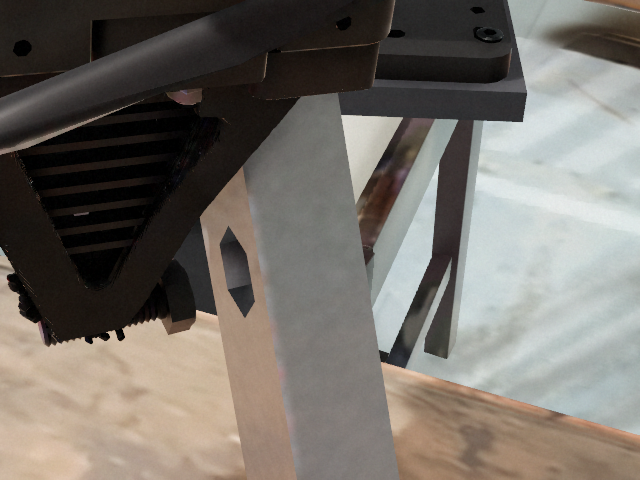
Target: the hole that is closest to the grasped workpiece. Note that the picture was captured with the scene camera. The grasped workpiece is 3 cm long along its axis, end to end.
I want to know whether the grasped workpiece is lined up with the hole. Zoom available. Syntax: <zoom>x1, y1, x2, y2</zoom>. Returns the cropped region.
<zoom>0, 90, 320, 410</zoom>
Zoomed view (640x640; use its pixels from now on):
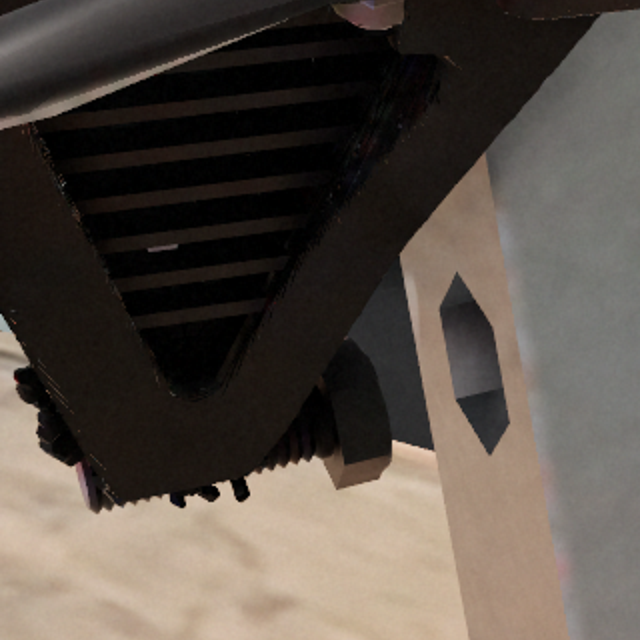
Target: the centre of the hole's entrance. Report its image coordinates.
[473, 364]
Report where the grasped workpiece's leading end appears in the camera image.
[372, 407]
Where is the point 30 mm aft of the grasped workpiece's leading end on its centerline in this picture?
[83, 478]
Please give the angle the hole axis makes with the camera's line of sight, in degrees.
74°
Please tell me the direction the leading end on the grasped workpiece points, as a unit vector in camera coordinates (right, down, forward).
[0.92, -0.22, 0.31]
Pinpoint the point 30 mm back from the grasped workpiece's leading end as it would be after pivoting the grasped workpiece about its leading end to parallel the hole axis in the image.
[84, 476]
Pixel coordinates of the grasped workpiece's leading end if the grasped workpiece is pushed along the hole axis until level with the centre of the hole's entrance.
[480, 381]
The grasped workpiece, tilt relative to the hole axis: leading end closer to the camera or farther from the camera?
Closer
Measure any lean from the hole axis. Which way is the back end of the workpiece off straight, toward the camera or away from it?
Away from the camera, by 2°.
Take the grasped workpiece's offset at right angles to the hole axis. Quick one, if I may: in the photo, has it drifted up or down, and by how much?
Down, 1.9 mm
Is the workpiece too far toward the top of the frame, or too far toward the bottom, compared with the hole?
Too far toward the bottom
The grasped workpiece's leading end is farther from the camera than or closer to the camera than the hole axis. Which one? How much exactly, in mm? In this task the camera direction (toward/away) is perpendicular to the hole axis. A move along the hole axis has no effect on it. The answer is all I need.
Closer, 0.9 mm
